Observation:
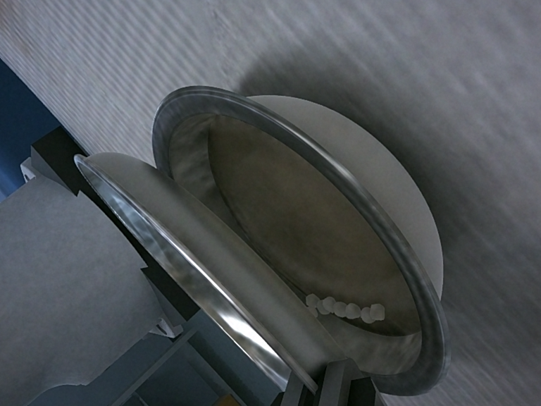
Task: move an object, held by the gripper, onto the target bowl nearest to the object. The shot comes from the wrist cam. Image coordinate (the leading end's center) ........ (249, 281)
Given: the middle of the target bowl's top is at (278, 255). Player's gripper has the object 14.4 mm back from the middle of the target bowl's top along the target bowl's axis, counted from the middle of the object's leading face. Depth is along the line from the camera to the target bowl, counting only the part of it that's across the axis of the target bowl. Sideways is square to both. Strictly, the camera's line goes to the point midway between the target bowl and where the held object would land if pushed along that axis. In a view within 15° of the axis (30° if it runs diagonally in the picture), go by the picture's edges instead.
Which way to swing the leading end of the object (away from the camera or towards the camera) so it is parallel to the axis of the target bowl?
Away
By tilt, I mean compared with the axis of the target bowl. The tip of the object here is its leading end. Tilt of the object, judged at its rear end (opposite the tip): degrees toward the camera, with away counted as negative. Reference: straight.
-12°
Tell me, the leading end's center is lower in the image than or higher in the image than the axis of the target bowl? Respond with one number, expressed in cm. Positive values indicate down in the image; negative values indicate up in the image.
-0.1
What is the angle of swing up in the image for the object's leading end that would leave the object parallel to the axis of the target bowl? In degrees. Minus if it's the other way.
-1
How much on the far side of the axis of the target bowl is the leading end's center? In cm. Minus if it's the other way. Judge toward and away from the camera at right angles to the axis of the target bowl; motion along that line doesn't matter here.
0.0
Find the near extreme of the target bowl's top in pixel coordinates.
(355, 182)
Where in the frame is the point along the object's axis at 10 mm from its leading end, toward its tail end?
(229, 301)
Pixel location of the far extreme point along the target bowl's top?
(235, 296)
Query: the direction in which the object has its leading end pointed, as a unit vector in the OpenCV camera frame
[0.70, -0.67, 0.24]
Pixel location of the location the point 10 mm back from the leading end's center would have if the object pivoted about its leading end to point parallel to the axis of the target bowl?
(229, 300)
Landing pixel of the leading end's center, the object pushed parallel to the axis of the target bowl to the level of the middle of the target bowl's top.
(277, 254)
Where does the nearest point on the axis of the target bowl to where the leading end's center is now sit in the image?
(251, 282)
